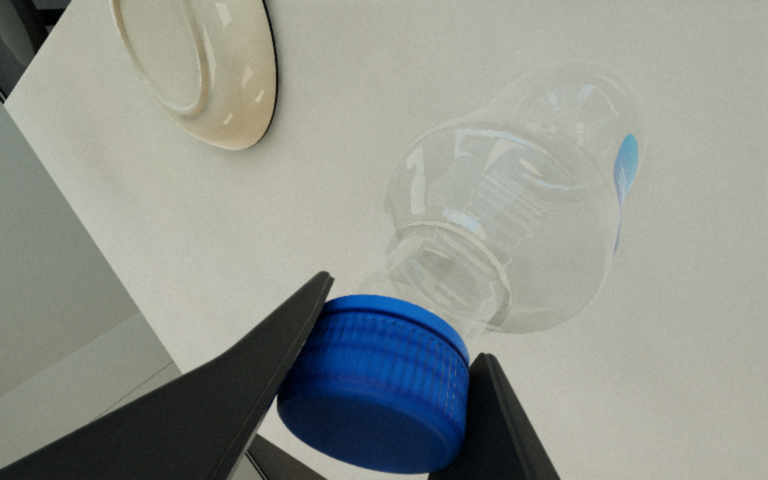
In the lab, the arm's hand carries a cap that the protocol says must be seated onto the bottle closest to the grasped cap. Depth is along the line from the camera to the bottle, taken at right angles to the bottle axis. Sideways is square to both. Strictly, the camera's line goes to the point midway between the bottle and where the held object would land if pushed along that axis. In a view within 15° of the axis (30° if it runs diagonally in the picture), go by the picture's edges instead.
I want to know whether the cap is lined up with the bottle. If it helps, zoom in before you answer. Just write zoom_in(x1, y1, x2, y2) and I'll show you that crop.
zoom_in(230, 150, 540, 460)
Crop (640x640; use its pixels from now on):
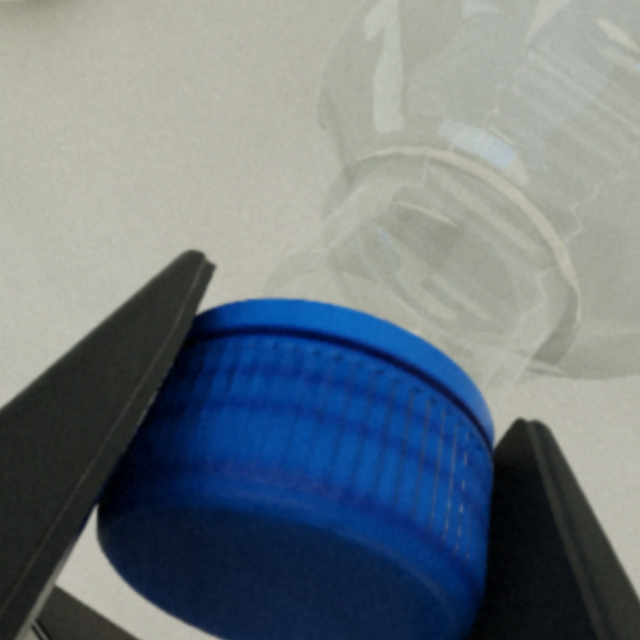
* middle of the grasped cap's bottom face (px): [319, 412]
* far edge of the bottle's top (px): [319, 416]
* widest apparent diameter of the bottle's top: 270 px
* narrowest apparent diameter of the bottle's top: 156 px
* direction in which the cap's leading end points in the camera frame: [0.21, -0.64, 0.74]
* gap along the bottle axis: 7.7 mm
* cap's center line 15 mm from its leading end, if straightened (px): [214, 538]
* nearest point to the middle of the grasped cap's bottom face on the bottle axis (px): [320, 415]
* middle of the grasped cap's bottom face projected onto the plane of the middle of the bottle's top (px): [363, 360]

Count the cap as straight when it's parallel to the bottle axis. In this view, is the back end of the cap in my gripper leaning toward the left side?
No

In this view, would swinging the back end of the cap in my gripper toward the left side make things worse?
No

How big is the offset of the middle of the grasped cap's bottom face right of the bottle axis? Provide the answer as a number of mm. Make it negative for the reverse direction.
-0.2
